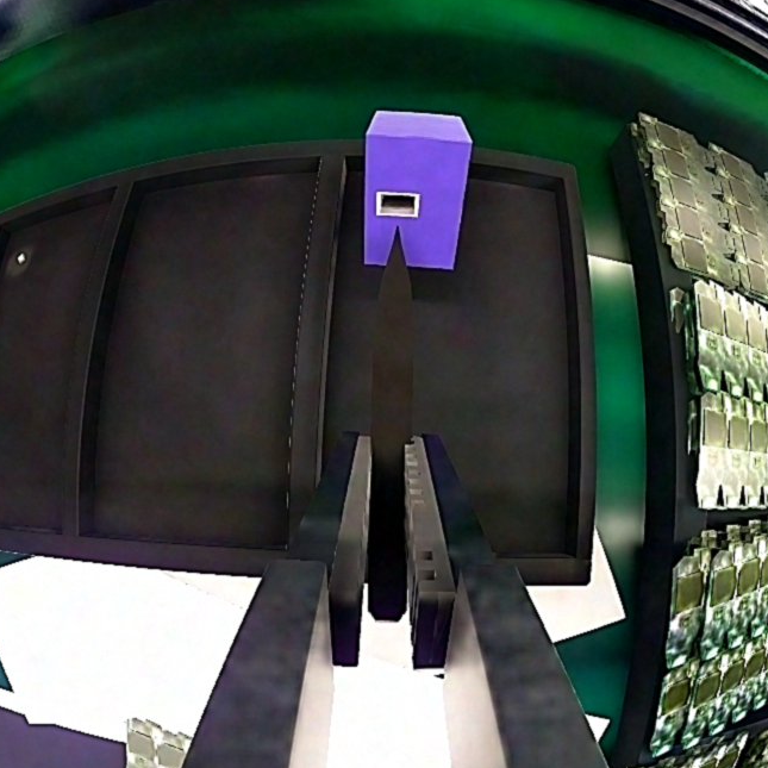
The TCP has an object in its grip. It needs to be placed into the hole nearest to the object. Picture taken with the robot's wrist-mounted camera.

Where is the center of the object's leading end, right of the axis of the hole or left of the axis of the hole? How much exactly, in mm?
Right, 0.7 mm
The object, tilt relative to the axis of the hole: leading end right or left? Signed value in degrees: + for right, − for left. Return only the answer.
-1
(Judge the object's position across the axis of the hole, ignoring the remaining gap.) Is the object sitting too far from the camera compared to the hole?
Yes
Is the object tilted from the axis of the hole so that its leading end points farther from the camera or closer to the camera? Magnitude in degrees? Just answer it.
Closer, 5 degrees
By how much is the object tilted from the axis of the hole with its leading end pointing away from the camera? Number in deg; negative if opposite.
-5
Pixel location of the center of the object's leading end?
[397, 227]
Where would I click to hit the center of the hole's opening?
[397, 204]
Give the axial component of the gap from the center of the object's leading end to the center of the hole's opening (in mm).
2.7 mm
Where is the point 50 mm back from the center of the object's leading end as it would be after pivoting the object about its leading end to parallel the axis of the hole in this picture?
[391, 313]
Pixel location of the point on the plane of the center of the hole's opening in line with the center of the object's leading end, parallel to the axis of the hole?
[397, 224]
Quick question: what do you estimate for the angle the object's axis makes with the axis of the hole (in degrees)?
5 degrees
